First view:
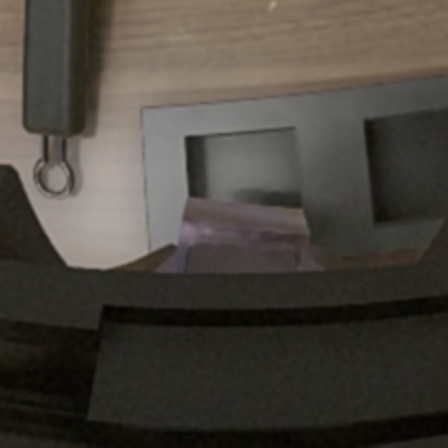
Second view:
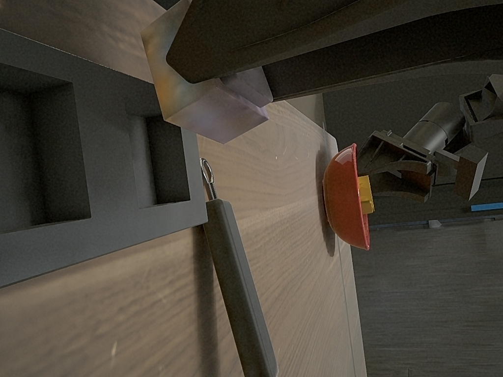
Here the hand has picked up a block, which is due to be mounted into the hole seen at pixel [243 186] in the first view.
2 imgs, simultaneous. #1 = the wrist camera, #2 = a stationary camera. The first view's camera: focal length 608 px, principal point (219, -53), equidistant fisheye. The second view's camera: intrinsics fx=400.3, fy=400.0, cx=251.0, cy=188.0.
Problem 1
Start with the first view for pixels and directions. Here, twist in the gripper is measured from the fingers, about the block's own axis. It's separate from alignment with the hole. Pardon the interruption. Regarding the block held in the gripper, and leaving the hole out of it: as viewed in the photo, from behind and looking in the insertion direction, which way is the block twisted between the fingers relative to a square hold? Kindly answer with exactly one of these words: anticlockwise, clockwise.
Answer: clockwise
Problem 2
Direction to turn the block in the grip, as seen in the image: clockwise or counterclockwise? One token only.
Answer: counterclockwise
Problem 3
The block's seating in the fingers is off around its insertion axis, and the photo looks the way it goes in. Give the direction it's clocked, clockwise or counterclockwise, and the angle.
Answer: clockwise, 7°
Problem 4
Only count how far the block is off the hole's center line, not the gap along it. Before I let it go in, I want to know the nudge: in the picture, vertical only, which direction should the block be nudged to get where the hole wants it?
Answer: Up
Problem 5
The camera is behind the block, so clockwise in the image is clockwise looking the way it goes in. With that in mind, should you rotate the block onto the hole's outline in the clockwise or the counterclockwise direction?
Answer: Rotate it in the counterclockwise direction.
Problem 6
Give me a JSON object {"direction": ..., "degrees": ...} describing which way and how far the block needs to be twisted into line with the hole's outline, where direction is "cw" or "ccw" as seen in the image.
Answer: {"direction": "ccw", "degrees": 13}
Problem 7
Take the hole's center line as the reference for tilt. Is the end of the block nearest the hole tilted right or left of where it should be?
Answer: left
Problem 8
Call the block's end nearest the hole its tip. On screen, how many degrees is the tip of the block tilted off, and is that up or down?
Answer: 16°, up
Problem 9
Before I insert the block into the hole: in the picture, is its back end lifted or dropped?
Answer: Dropped
